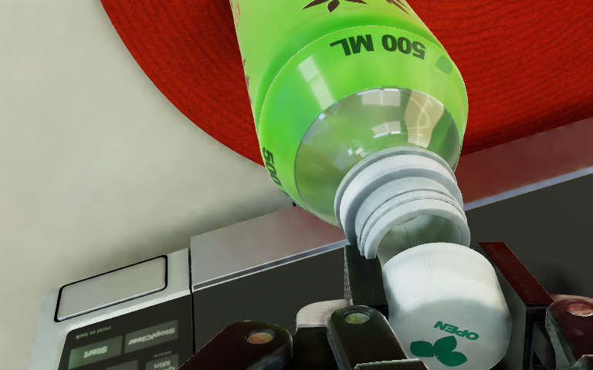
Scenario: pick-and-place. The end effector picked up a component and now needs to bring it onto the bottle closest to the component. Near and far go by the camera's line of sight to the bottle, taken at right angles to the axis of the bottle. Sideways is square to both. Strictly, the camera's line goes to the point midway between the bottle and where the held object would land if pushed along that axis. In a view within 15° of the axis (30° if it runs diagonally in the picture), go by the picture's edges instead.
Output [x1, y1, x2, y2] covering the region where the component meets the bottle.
[310, 110, 560, 360]
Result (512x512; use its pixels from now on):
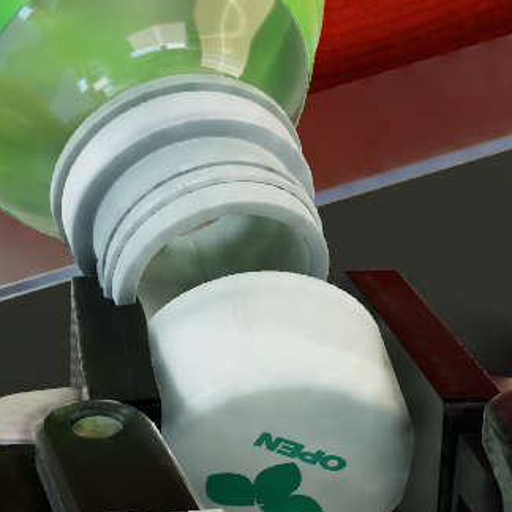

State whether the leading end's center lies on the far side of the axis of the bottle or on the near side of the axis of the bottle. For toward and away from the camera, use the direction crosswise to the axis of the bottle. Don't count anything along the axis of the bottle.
far side

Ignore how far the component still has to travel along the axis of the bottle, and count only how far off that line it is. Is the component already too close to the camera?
No

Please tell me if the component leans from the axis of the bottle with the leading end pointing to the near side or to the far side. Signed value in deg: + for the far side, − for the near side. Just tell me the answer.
+4
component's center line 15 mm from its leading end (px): [275, 462]
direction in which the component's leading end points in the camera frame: [0.00, -0.58, 0.82]
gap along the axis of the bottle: 5 mm

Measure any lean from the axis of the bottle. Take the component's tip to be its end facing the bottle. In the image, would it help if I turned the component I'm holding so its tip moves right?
No

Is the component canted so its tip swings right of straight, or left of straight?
Right
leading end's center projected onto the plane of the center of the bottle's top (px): [238, 334]
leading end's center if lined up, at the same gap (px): [237, 317]
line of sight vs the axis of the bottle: 46 deg
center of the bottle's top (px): [224, 287]
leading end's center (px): [251, 364]
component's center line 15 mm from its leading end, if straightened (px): [295, 462]
